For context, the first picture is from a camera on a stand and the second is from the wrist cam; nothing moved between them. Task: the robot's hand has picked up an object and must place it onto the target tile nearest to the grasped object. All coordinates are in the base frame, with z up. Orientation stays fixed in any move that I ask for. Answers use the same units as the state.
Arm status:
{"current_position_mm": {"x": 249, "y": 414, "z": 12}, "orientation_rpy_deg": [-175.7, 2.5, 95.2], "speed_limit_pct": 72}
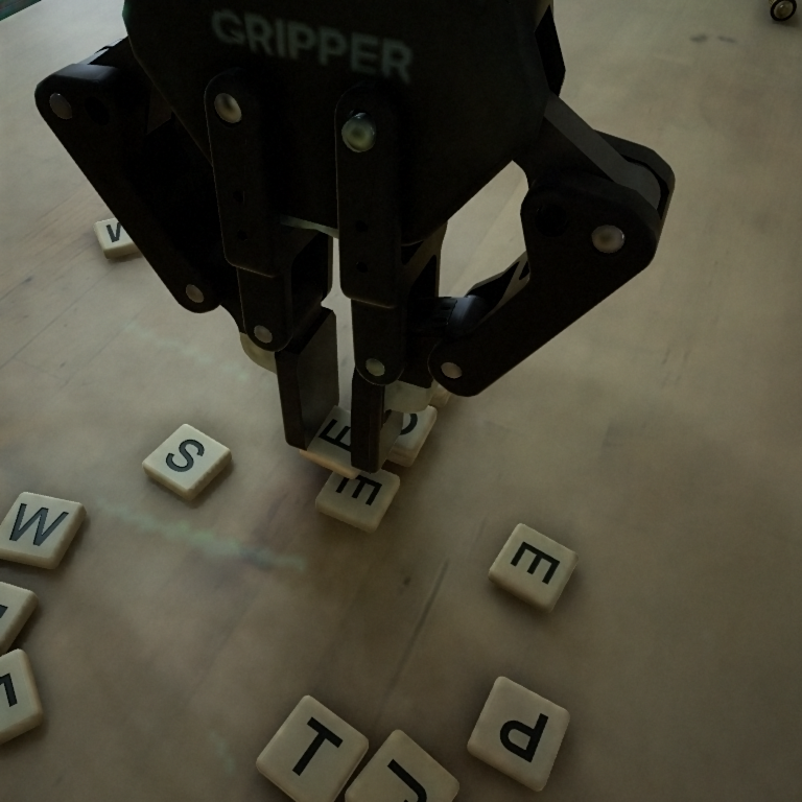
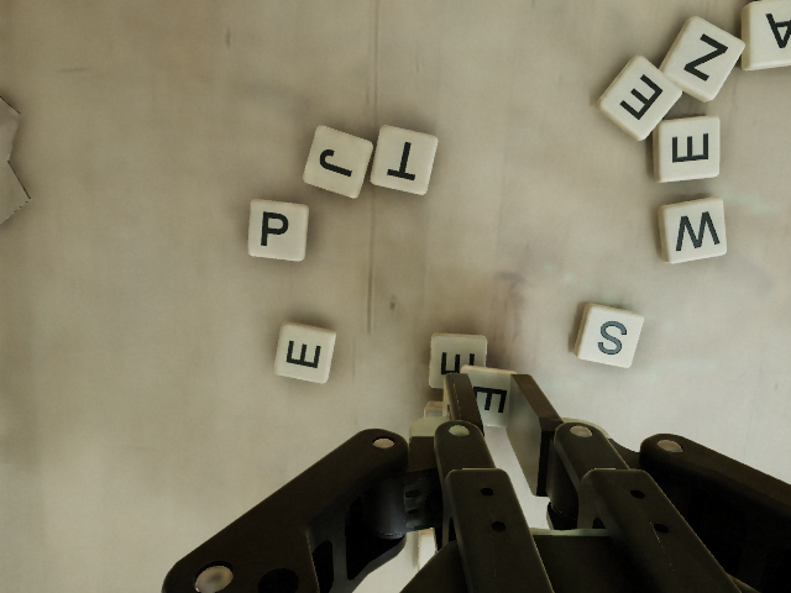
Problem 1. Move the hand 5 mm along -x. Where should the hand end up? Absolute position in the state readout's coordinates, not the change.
{"x": 244, "y": 414, "z": 12}
